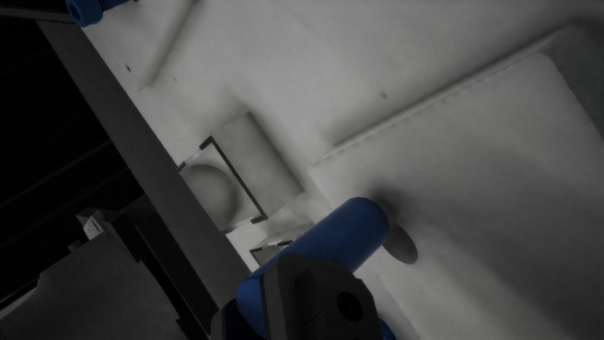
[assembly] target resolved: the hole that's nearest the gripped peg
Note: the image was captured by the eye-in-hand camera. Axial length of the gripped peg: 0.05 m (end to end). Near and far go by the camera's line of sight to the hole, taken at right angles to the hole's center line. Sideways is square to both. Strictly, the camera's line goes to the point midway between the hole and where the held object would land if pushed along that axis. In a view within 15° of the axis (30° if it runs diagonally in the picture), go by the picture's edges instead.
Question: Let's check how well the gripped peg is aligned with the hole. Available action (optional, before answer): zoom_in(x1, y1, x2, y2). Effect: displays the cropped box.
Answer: zoom_in(270, 80, 470, 280)
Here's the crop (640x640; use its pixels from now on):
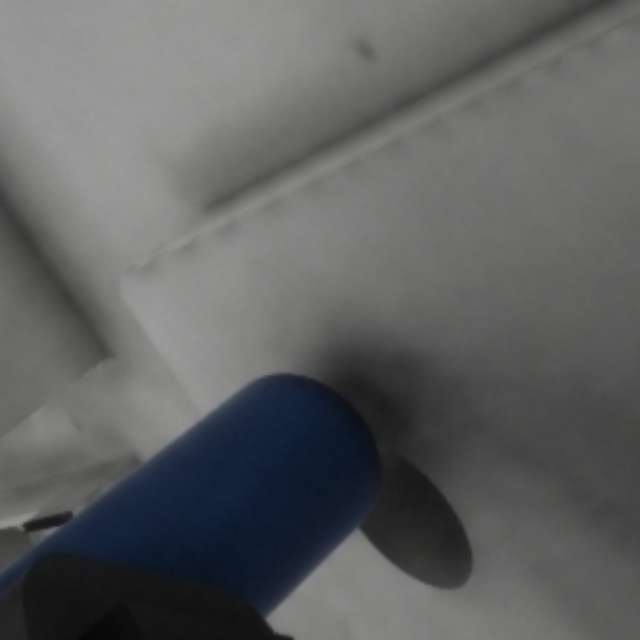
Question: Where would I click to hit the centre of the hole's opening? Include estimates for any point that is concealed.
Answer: x=400, y=515
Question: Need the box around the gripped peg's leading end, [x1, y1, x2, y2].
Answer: [222, 371, 384, 537]
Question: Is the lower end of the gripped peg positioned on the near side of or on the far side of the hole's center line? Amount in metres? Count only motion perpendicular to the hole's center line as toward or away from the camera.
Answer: Near side, 0.007 m
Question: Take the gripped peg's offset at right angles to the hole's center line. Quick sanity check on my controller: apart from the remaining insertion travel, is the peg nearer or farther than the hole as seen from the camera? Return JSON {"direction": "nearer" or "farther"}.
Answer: {"direction": "nearer"}
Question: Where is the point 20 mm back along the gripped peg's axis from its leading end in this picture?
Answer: x=194, y=549
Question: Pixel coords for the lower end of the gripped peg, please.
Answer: x=301, y=455
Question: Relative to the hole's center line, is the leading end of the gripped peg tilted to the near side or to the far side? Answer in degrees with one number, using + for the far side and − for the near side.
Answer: +27
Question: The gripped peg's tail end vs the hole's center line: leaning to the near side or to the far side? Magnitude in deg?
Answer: Near side, 27 deg
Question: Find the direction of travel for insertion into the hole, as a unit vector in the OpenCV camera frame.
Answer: [0.73, -0.53, 0.43]
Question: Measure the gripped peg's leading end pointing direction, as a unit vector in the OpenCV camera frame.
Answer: [0.52, -0.31, 0.80]
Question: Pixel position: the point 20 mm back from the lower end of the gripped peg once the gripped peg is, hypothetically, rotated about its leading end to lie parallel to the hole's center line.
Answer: x=141, y=589
